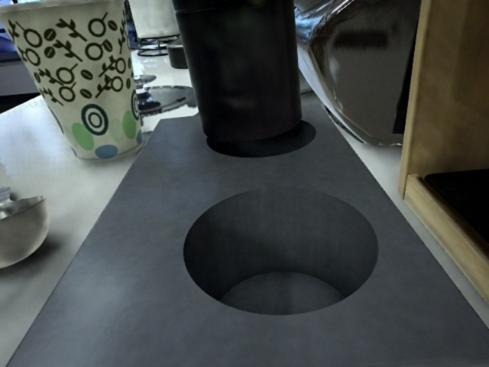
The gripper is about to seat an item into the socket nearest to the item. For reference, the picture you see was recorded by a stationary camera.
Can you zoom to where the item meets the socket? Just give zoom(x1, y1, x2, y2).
zoom(90, 0, 360, 270)
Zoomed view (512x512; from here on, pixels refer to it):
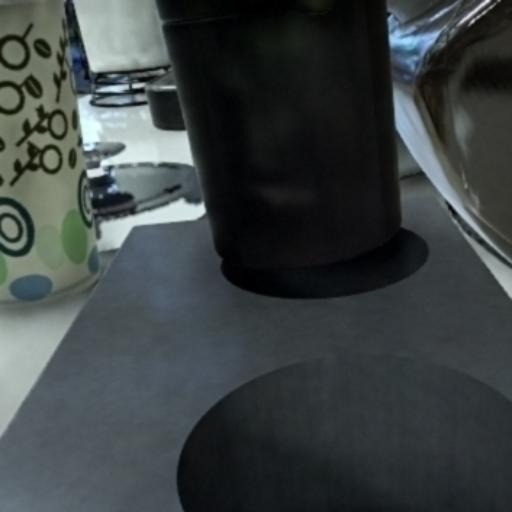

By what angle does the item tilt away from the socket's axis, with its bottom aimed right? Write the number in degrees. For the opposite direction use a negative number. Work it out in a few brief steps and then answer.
Bottom at (307, 230)
30 mm back along its center line: (285, 92)
If it were straight, that would be at (295, 90)
The difference has a component of 9.2 px left
At about 4.9 px/mm, that's 9.2 / 4.9 = 1.9 mm
Its top leans asin(1.9 / 30) = 4° that way, so its bottom points right
Final answer: 4

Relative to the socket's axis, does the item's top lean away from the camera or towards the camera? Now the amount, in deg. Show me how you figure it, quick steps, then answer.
Bottom at (307, 230)
30 mm back along its center line: (285, 92)
If it were straight, that would be at (295, 90)
The difference has a component of 0.4 px towards the camera
At about 0.69 px/mm, that's 0.4 / 0.69 = 0.6 mm
Its top leans asin(0.6 / 30) = 1° that way, so its bottom points away from the camera
Final answer: Towards, 1°

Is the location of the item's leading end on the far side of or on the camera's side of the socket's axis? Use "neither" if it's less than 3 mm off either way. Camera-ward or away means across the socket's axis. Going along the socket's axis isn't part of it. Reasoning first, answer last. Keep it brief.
Bottom at (307, 230), socket at (323, 254)
Gap along the axis ≈ 3.9 mm
Pushed straight in, it lands at (308, 247)
Its miss has a component of 8.2 px away from the camera
Scale that way ≈ 1.6 px/mm
Offset = 8.2 / 1.6 = 5.1 mm
Final answer: Far side

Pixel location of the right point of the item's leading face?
(401, 216)

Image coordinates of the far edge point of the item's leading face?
(305, 201)

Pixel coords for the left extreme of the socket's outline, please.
(221, 263)

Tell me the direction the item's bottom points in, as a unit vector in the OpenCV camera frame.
[0.16, 0.85, 0.51]

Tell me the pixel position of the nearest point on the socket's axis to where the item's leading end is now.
(322, 237)
